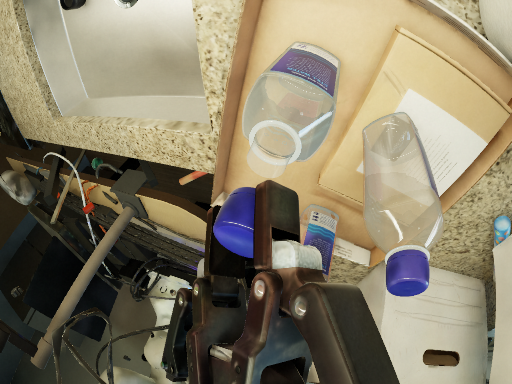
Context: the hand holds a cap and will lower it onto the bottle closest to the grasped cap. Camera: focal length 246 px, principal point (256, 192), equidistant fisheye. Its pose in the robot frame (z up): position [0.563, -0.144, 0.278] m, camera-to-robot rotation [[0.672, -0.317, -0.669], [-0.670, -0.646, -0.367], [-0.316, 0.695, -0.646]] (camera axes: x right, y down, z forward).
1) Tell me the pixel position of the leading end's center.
(256, 207)
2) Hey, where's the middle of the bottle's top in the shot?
(266, 162)
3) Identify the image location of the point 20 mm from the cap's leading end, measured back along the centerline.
(242, 239)
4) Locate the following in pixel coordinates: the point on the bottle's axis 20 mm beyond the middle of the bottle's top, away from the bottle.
(254, 187)
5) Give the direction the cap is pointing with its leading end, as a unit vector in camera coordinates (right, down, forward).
[0.32, -0.70, 0.64]
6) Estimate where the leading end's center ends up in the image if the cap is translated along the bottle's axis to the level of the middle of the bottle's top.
(270, 174)
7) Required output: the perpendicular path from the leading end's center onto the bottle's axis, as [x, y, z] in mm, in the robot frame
[3.6, 7.8, 0.0]
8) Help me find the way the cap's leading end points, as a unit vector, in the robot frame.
[0.01, 0.00, -1.00]
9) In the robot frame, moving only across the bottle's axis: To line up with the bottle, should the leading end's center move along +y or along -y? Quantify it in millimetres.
+y, 7.8 mm
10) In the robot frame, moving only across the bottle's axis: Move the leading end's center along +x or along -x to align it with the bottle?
+x
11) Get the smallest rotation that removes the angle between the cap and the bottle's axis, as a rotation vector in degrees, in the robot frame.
[0, 1, 0]
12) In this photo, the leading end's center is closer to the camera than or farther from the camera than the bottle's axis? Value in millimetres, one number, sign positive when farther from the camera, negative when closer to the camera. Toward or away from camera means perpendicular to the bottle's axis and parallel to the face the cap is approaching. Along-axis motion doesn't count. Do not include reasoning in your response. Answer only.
6.9
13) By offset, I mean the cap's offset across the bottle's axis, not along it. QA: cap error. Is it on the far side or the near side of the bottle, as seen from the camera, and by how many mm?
Far side, 6.9 mm
